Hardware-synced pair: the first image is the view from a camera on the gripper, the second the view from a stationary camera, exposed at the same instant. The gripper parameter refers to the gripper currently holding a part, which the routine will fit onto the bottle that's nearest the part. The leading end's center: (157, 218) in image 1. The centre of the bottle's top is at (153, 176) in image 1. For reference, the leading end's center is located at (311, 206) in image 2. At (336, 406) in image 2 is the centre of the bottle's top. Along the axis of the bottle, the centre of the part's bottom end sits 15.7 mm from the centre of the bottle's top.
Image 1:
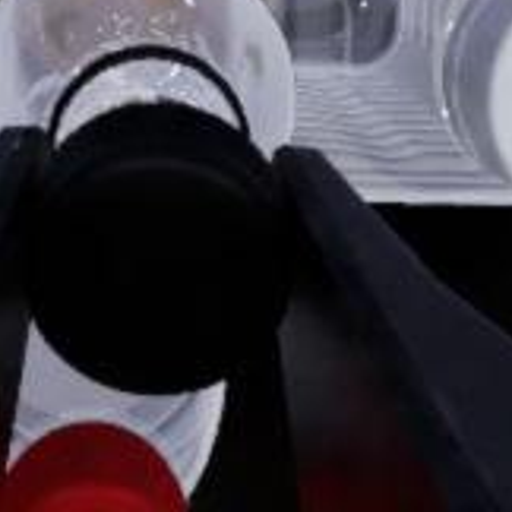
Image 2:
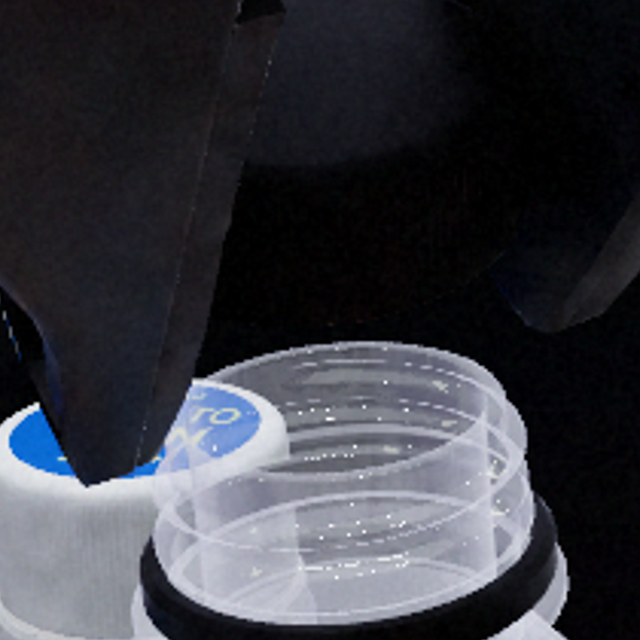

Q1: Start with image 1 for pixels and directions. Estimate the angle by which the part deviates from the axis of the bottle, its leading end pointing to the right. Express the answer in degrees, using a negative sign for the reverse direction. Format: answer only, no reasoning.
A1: +6
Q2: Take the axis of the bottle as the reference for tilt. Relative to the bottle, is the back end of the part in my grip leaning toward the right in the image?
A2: No
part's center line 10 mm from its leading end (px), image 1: (157, 271)
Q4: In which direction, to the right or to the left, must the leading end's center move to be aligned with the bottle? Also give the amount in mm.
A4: 0.5 mm right
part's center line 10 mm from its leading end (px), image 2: (303, 84)
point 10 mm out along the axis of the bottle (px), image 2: (324, 279)
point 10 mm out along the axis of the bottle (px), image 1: (158, 202)
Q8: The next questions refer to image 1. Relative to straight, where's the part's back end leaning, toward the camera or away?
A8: It's leaning away from the camera.
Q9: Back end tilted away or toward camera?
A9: away
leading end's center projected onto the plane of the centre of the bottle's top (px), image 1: (149, 176)
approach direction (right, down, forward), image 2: [0.02, 0.93, 0.37]
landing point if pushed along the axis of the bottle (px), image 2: (329, 407)
